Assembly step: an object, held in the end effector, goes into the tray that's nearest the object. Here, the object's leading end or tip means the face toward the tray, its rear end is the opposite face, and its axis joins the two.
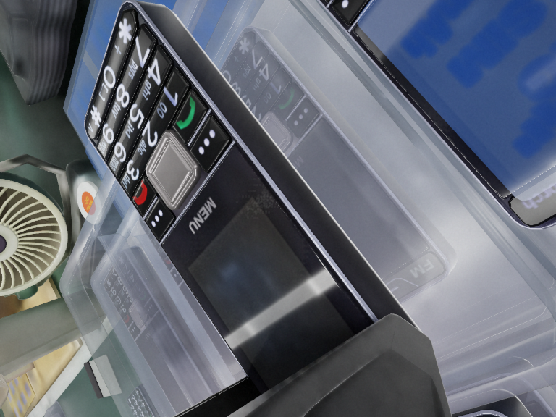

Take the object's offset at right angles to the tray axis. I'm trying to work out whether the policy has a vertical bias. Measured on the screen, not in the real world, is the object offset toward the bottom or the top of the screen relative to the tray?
Bottom
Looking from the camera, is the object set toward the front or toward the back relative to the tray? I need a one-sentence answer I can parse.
It is set toward the back.
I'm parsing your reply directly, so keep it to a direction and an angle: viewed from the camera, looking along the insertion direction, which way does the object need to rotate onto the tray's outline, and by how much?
counterclockwise 2°
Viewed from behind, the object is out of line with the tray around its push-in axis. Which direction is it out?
Clockwise
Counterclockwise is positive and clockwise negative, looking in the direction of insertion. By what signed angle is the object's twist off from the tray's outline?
-2°
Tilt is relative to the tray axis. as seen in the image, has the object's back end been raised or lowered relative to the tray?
it's been lowered.
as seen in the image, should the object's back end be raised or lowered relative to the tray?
it should be raised.
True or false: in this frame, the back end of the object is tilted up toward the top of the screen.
False
